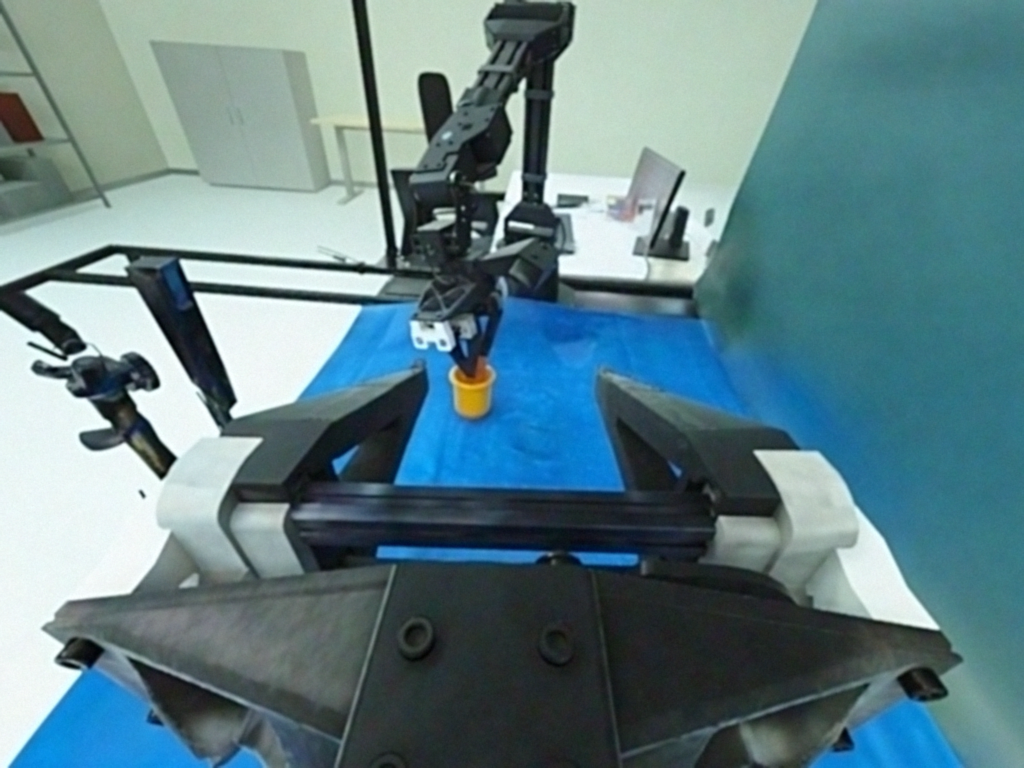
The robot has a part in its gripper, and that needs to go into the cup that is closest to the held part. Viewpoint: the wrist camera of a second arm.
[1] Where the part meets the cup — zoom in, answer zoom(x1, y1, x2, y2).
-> zoom(420, 320, 520, 420)
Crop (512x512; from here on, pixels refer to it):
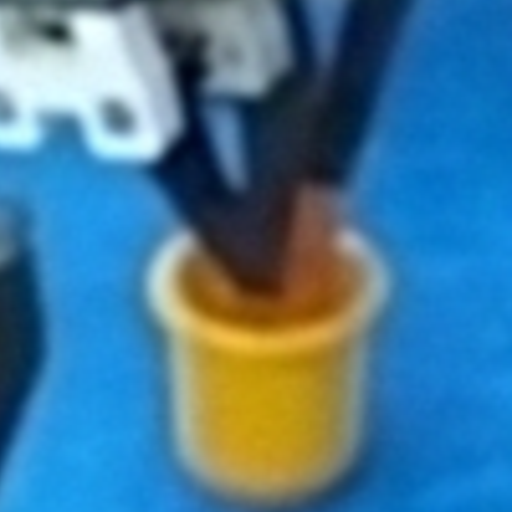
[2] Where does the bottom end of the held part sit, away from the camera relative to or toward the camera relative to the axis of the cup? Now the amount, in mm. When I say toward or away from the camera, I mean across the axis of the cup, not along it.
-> Unclear from this view: probably between 12.0 mm toward and 2.0 mm toward. A closer look or another angle would help.
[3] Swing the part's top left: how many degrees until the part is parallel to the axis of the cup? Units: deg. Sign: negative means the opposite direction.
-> 4
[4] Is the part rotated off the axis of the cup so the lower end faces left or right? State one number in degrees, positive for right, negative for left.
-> -4
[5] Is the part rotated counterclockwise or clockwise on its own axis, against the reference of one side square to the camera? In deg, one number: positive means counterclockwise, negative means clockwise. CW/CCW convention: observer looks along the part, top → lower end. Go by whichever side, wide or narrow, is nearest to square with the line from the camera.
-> -13
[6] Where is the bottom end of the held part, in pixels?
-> (280, 287)
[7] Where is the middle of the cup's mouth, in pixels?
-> (269, 276)
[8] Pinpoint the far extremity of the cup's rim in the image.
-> (268, 221)
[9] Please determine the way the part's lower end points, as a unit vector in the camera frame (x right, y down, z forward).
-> [-0.12, 0.79, 0.60]
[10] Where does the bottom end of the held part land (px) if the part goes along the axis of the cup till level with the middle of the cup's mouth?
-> (280, 291)
